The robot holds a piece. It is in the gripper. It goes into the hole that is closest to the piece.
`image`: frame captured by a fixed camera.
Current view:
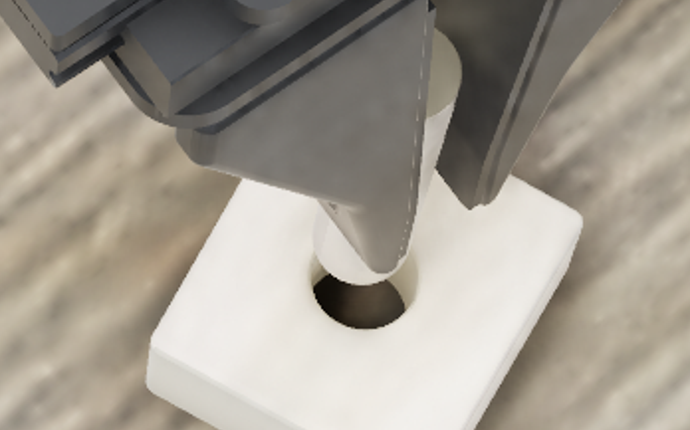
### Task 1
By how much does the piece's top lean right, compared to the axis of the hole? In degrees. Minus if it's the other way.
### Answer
0.1
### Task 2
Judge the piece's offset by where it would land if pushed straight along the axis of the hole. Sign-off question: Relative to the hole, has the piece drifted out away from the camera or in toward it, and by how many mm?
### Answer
Out away from the camera, 2.5 mm
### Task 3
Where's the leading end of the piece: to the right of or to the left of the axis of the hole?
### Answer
Left
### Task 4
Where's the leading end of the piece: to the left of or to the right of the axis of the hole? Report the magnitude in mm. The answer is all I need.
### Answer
Left, 1.1 mm
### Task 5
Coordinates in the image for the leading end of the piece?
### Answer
(361, 239)
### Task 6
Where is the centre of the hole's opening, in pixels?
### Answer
(365, 275)
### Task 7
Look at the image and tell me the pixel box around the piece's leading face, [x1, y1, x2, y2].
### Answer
[311, 192, 410, 286]
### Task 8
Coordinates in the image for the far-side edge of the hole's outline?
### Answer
(377, 223)
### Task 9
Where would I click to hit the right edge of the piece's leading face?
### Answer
(409, 250)
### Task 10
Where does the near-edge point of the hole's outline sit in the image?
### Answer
(352, 327)
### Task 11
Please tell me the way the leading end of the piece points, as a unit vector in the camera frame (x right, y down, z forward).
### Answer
[-0.07, 0.30, 0.95]
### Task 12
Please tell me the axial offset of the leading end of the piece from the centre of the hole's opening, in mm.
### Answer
2.5 mm
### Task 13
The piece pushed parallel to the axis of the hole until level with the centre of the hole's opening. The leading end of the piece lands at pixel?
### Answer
(359, 246)
